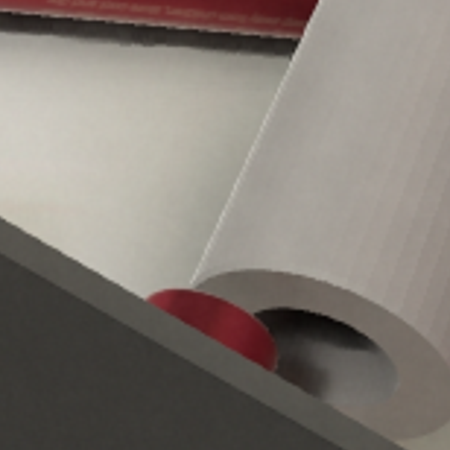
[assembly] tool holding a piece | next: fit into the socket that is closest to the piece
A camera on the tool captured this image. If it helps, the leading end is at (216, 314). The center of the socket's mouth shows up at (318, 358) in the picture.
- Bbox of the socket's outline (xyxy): [240, 308, 399, 406]
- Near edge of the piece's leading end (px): (228, 280)
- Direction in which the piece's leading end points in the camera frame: [0.32, -0.71, 0.62]
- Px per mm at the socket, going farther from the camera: 7.0
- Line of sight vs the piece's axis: 62°
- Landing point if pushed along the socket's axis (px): (227, 288)
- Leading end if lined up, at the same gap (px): (308, 384)
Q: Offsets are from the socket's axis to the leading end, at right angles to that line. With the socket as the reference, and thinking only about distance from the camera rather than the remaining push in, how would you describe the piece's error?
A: Closer to the camera than the target
